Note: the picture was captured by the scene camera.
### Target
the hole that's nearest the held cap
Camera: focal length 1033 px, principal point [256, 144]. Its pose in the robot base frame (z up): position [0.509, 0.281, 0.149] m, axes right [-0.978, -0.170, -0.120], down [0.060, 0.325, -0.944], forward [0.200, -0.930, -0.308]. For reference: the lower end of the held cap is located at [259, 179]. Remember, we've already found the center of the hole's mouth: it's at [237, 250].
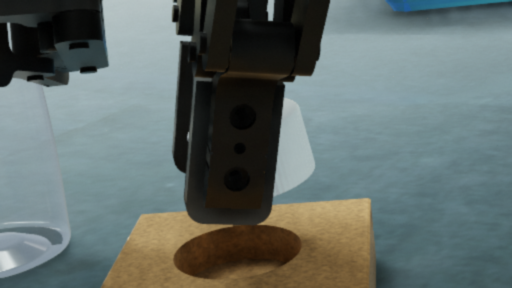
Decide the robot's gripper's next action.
Swing the held cap's back end 8° right, pivoting on its leading end. Shift the held cap 8.7 mm left. Then guide it straight in.

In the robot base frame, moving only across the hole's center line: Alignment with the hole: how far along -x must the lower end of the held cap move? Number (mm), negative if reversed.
-8.2

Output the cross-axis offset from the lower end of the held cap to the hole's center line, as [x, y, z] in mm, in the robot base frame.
[8.2, 3.1, 0.0]

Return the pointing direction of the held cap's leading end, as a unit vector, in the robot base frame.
[-0.14, -0.05, -0.99]

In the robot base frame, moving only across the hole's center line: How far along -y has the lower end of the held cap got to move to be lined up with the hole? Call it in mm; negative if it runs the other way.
-3.1

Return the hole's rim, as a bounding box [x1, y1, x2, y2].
[173, 224, 301, 279]

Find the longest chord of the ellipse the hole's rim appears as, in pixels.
129

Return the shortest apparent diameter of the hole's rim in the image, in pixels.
52

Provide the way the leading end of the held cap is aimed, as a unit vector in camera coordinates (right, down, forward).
[0.26, 0.91, 0.32]

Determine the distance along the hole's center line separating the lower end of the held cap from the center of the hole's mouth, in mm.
19.7

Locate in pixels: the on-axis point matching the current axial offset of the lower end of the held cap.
[228, 185]

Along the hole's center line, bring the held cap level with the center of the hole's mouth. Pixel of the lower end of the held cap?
[268, 244]
